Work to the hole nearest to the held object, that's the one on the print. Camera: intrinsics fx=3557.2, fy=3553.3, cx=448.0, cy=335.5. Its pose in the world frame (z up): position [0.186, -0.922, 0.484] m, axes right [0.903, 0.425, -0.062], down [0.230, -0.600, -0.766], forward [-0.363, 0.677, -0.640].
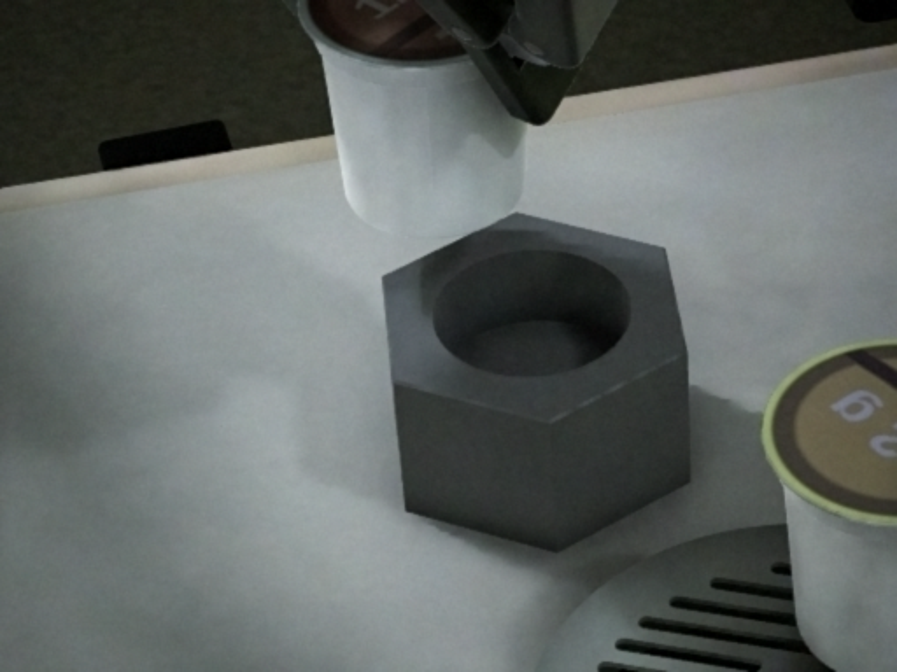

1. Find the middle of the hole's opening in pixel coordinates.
(531, 312)
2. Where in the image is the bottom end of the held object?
(435, 187)
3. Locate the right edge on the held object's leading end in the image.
(526, 181)
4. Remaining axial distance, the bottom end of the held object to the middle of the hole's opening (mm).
18.4 mm
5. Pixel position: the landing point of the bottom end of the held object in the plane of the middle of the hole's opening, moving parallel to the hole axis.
(441, 259)
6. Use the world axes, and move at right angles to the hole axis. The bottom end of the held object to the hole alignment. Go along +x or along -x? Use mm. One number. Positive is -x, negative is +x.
-24.0
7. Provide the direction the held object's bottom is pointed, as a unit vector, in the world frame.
[0.00, -0.02, -1.00]
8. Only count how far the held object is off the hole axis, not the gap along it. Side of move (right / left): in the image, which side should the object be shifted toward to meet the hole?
Right
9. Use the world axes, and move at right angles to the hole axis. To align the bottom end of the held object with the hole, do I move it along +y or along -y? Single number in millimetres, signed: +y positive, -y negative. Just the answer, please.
-8.7
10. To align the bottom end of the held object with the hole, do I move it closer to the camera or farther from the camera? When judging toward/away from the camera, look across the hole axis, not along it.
Closer
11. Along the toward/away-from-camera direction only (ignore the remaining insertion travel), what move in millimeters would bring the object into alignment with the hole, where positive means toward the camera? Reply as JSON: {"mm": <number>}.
{"mm": 18.8}
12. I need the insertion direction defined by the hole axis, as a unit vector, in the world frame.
[0.00, 0.00, -1.00]
